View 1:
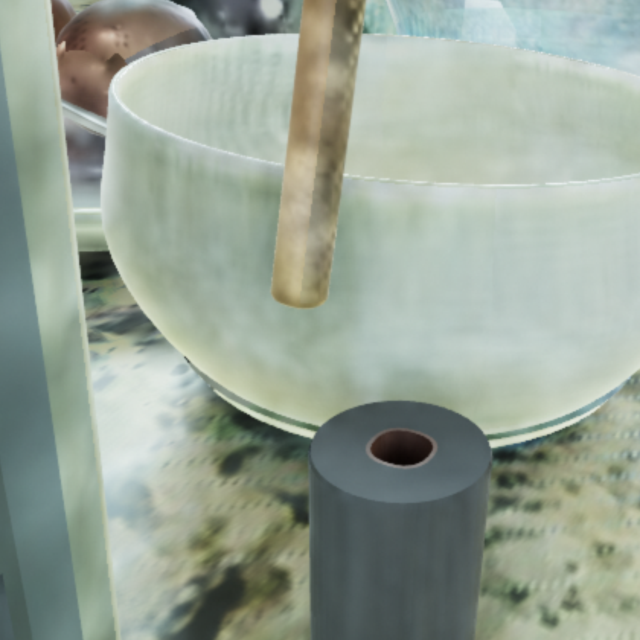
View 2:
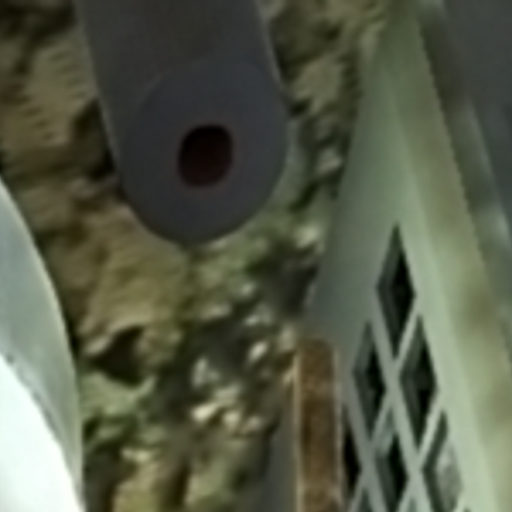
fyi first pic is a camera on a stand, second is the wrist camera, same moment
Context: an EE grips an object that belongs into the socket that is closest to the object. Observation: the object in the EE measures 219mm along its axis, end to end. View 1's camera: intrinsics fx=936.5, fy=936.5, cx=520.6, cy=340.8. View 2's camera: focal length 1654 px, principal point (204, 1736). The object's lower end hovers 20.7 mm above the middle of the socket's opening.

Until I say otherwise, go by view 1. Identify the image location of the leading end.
(298, 303)

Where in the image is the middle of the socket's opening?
(401, 447)

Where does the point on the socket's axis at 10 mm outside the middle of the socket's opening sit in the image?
(405, 372)

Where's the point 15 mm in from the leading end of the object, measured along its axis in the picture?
(316, 149)

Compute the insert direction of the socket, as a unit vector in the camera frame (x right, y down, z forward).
[-0.10, 0.88, 0.46]

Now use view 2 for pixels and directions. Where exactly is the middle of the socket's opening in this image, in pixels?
(205, 155)

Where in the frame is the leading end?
(315, 354)

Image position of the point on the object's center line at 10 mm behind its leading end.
(317, 424)

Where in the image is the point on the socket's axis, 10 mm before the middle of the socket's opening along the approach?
(224, 227)

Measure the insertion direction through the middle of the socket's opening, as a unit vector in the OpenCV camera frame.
[-0.22, -0.97, 0.12]

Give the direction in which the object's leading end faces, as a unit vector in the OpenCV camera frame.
[-0.01, -0.99, 0.16]

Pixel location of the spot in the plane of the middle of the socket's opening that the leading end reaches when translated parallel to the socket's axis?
(277, 210)

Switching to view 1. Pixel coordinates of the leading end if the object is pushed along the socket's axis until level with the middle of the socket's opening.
(301, 475)

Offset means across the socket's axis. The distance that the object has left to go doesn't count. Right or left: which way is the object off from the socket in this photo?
It's off to the left.

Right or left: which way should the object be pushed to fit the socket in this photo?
It should be pushed to the right.

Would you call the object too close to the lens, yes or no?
Yes

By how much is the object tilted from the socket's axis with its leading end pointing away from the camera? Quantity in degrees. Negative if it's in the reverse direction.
-10

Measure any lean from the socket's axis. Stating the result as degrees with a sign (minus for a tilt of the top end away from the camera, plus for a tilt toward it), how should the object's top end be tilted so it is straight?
+10°

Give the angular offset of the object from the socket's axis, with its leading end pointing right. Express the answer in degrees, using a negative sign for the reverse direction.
-7

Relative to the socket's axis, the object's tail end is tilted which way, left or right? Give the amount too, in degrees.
7° right

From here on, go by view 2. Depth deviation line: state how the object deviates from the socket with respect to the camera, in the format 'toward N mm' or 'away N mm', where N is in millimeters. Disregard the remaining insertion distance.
away 10 mm

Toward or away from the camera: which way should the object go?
Toward the camera

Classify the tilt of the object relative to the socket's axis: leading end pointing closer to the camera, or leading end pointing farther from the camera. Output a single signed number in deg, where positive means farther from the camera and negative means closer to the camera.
+5

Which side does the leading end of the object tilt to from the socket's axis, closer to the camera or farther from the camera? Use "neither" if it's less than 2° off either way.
farther
